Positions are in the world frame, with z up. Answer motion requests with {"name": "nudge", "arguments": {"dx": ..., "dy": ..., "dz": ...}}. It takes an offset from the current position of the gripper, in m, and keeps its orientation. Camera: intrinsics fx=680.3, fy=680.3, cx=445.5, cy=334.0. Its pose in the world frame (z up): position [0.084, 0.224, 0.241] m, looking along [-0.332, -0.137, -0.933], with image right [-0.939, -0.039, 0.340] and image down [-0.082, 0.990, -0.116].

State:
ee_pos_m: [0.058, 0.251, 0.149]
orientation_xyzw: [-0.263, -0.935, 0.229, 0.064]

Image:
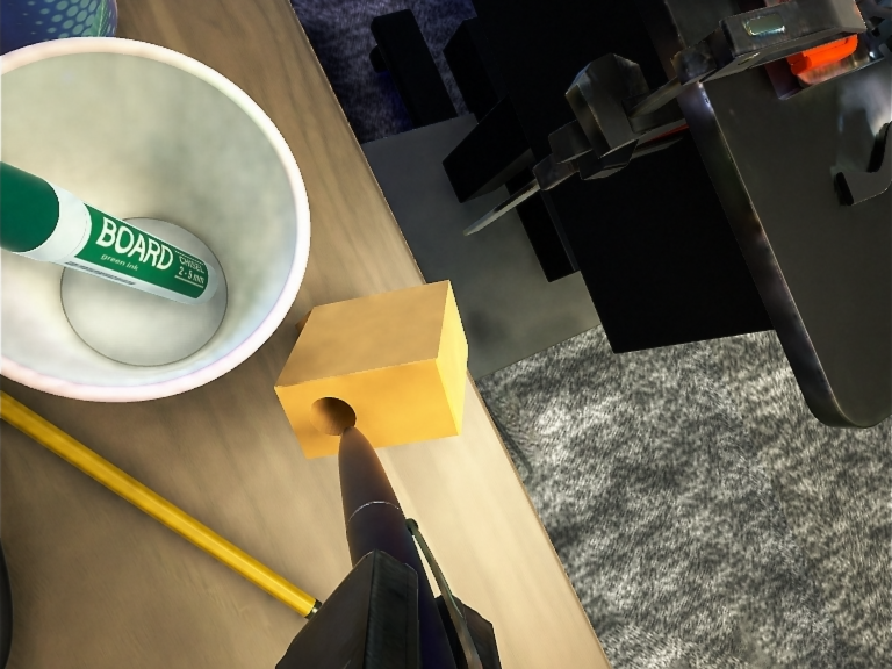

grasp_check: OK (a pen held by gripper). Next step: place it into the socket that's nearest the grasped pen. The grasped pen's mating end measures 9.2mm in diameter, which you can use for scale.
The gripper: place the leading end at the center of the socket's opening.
{"name": "nudge", "arguments": {"dx": 0.004, "dy": -0.005, "dz": -0.008}}

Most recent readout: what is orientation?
[-0.263, -0.935, 0.229, 0.064]
